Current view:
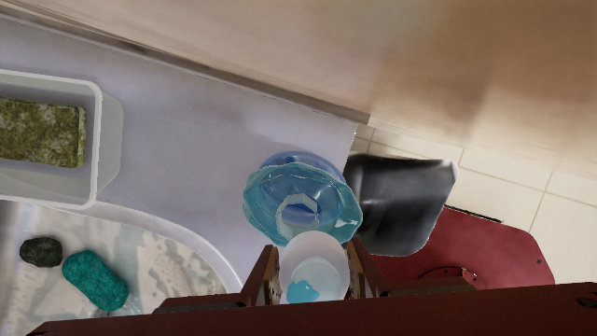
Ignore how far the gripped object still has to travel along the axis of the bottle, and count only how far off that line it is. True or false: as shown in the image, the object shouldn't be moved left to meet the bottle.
False
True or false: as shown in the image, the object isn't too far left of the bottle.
True
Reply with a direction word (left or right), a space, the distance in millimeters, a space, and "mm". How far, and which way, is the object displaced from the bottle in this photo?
right 9.5 mm
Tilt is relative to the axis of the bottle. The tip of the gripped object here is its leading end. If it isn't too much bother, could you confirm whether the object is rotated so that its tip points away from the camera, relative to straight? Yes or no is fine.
Yes
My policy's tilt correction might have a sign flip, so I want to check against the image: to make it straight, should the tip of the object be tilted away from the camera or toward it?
The tip should be tilted toward the camera.
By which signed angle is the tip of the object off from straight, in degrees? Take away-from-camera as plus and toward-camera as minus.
+4°
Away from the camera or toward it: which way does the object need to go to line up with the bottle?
toward
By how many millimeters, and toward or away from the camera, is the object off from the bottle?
9.9 mm away from the camera.
